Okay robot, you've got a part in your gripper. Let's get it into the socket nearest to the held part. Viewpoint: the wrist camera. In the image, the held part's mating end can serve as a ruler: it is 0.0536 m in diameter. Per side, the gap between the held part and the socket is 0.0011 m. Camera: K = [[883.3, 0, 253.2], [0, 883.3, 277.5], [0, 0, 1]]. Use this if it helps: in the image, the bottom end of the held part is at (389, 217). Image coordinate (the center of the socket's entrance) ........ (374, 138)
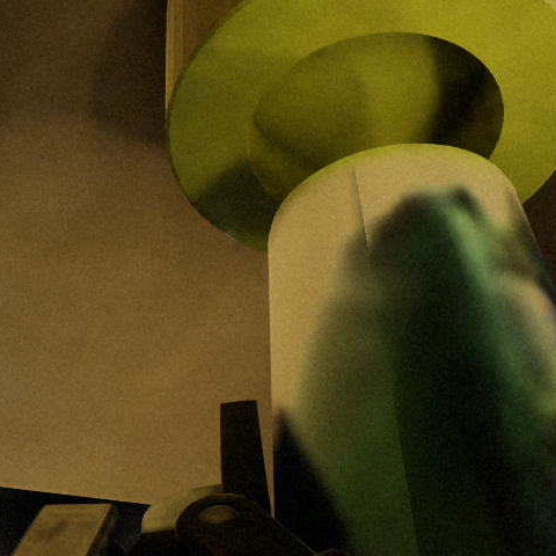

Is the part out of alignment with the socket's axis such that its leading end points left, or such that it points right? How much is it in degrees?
0°

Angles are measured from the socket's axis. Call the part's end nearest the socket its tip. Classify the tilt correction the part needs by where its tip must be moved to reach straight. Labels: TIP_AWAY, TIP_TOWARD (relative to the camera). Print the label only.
TIP_AWAY

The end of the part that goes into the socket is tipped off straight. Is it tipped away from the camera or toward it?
toward

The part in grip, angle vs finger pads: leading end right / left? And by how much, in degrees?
Right, 1°
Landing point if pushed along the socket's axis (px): (376, 154)
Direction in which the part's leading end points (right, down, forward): [-0.08, -0.83, 0.56]
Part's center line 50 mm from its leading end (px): (434, 439)

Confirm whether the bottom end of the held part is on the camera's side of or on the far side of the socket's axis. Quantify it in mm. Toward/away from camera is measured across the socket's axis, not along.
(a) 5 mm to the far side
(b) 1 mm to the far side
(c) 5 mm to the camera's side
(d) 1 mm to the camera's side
a

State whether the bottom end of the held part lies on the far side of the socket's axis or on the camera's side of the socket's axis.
Far side
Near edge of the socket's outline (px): (354, 36)
